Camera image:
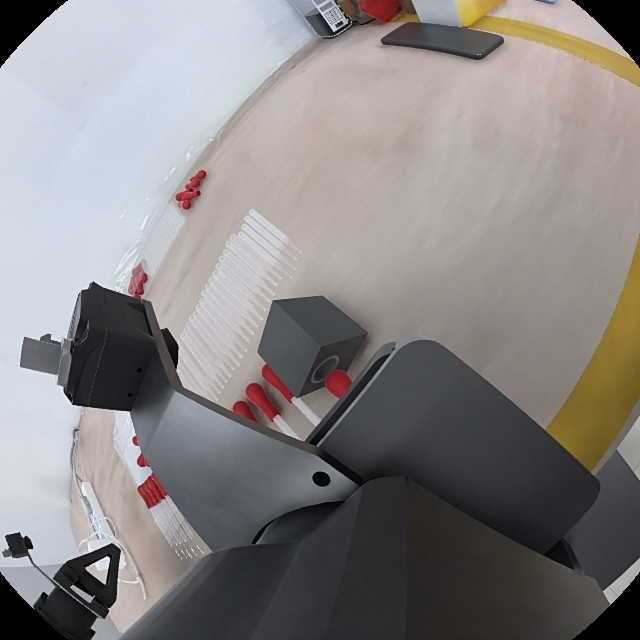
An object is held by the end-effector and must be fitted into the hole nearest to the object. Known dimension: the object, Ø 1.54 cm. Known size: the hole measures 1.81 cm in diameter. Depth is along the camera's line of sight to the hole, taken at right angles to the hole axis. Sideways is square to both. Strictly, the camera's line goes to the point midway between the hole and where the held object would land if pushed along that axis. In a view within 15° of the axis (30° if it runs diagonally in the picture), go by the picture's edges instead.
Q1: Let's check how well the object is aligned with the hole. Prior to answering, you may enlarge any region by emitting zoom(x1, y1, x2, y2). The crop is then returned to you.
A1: zoom(280, 320, 380, 420)
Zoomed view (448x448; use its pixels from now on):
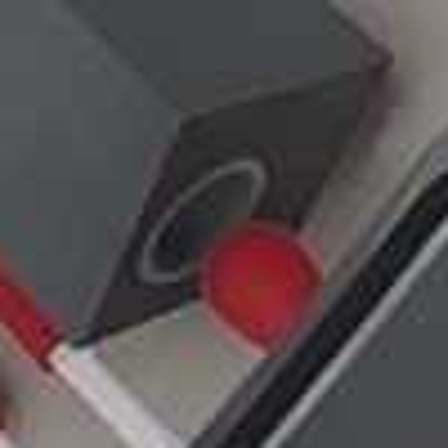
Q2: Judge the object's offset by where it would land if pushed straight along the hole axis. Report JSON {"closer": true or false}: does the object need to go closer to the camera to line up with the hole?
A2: {"closer": true}
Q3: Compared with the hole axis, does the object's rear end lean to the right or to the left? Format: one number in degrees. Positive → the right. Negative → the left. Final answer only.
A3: -1
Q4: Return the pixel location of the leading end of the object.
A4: (222, 242)
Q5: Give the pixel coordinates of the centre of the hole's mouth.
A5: (203, 222)
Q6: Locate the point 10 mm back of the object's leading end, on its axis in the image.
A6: (268, 289)
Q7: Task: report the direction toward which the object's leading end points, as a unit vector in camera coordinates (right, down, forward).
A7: [-0.60, -0.53, 0.60]
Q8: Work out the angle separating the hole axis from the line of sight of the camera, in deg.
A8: 67
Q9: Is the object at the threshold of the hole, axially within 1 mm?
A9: Yes
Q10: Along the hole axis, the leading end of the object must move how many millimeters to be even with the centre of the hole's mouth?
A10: 0.9 mm
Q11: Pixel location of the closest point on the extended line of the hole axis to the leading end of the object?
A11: (208, 227)
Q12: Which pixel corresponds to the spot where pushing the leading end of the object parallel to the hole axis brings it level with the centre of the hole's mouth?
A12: (217, 238)
